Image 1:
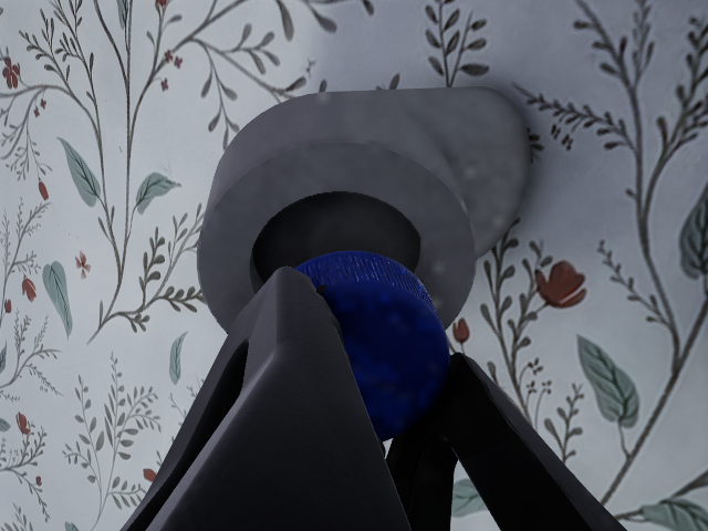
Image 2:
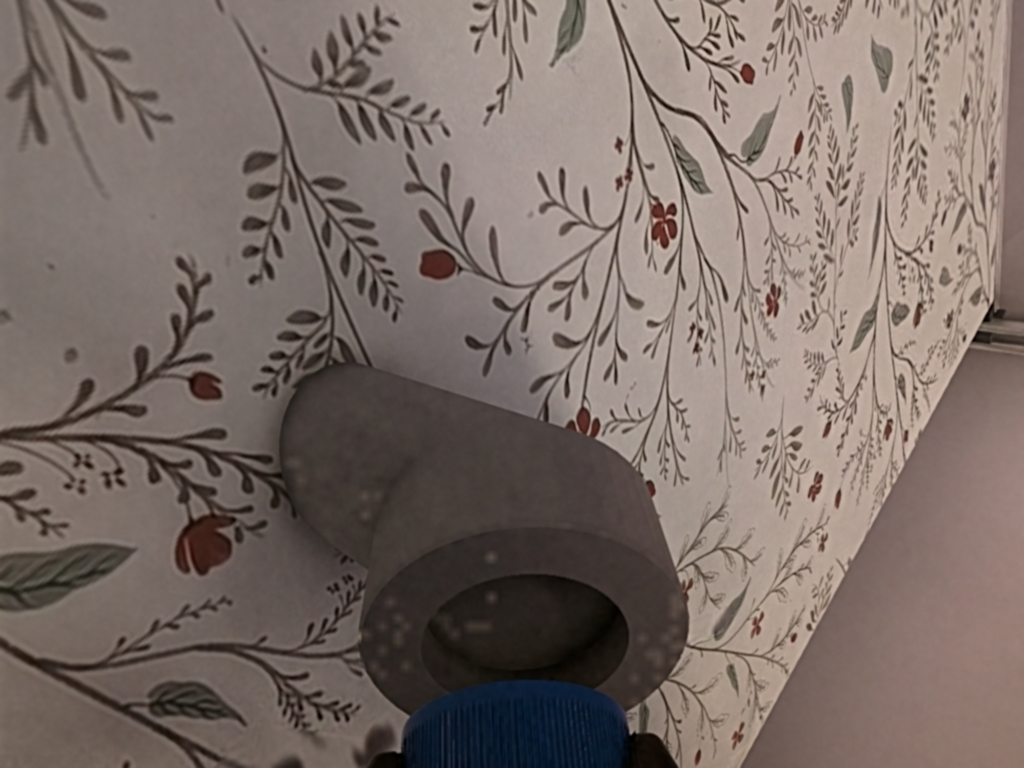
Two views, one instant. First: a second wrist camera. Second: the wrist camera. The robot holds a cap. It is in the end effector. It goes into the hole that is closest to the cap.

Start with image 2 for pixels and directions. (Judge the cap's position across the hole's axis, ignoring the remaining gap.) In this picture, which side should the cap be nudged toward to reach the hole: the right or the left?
It should be nudged toward the right.

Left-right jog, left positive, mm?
-2.3 mm

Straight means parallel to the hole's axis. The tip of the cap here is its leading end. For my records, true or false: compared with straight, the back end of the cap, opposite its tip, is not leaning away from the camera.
False

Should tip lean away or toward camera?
away

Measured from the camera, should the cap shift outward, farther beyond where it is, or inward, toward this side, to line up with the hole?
Outward
